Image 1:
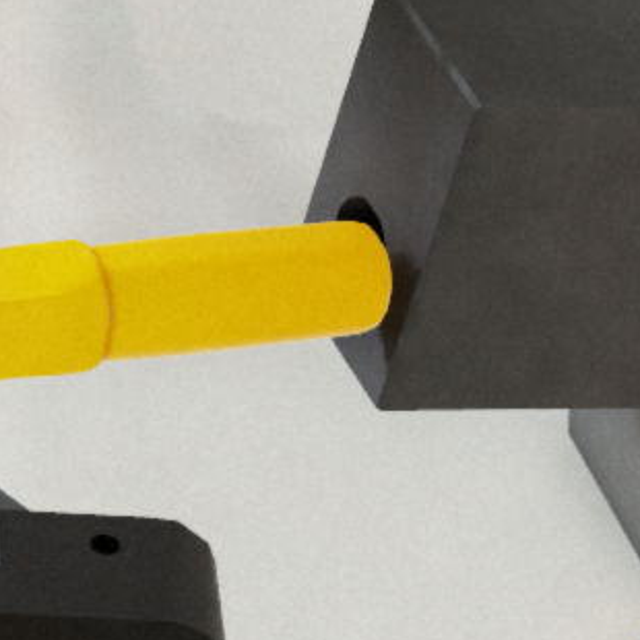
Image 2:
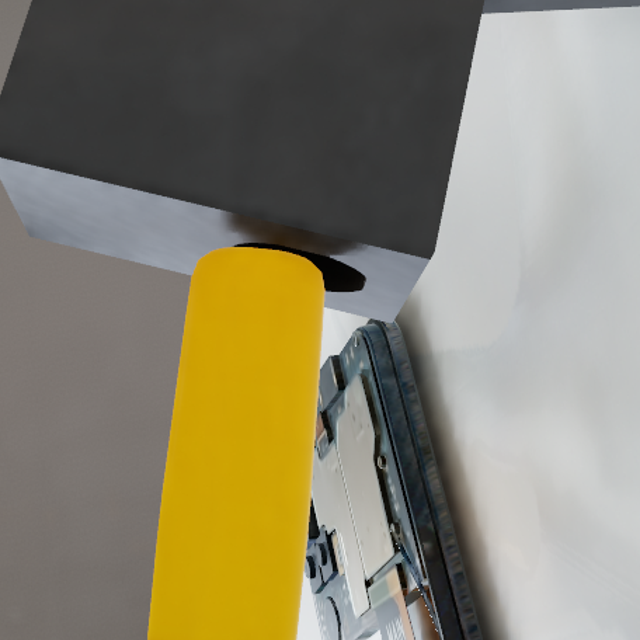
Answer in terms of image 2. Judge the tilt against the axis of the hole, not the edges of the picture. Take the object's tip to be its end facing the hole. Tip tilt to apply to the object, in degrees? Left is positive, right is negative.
-8°

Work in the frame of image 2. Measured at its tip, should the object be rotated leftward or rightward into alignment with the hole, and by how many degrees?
Rightward, 8°

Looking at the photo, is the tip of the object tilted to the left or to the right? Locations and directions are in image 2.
To the left.

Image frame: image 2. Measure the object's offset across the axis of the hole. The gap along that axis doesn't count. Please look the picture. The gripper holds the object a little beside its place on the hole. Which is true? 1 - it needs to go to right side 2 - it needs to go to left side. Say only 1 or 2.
1

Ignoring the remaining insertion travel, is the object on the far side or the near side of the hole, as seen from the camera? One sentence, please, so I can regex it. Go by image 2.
It is on the near side.

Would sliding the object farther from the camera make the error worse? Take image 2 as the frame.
No

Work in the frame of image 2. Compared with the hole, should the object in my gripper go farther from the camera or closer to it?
It should go farther from the camera.
